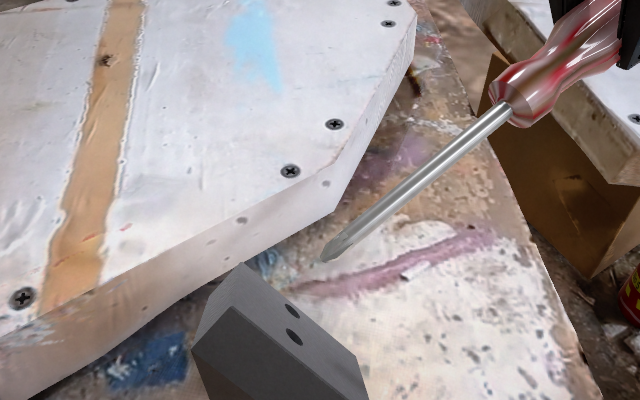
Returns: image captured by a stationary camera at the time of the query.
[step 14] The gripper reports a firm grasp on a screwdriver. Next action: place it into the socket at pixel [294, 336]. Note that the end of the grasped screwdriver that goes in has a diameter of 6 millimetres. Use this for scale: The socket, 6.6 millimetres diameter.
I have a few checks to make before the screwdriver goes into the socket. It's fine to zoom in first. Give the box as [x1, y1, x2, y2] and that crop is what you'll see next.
[170, 170, 390, 390]
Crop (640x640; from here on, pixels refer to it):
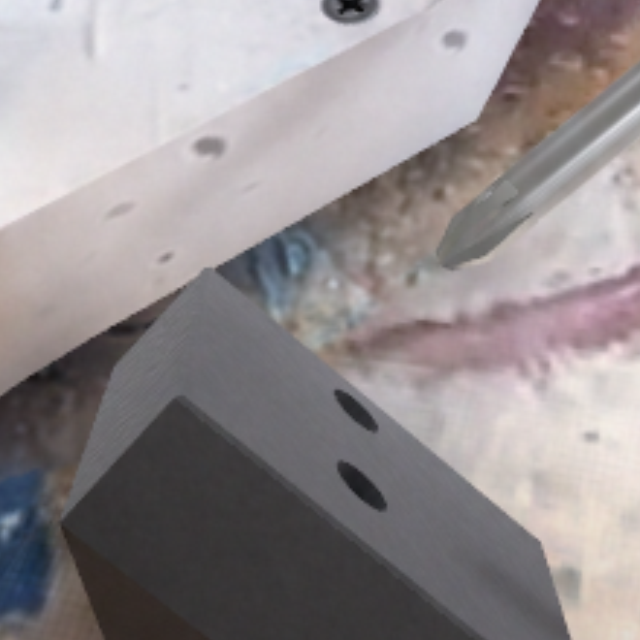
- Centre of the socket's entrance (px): (361, 485)
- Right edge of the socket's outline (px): (386, 510)
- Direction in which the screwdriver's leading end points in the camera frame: [-0.77, 0.62, -0.12]
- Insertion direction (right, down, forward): [-0.67, 0.73, 0.08]
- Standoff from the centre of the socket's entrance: 20.4 mm
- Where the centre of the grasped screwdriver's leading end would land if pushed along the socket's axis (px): (303, 412)
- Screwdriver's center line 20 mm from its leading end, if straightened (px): (580, 114)

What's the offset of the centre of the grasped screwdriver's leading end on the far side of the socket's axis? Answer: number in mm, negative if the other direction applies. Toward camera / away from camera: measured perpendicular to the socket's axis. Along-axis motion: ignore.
3.8

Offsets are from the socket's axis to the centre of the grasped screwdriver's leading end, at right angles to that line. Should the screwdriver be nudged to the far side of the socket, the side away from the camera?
No

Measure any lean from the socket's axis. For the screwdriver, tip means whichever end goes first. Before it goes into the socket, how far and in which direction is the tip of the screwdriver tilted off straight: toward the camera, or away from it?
13° toward the camera

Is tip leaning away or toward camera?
toward

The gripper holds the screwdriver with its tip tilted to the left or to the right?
The tip is tilted to the left.

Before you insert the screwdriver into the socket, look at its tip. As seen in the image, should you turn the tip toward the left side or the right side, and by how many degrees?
The right side, 7 degrees
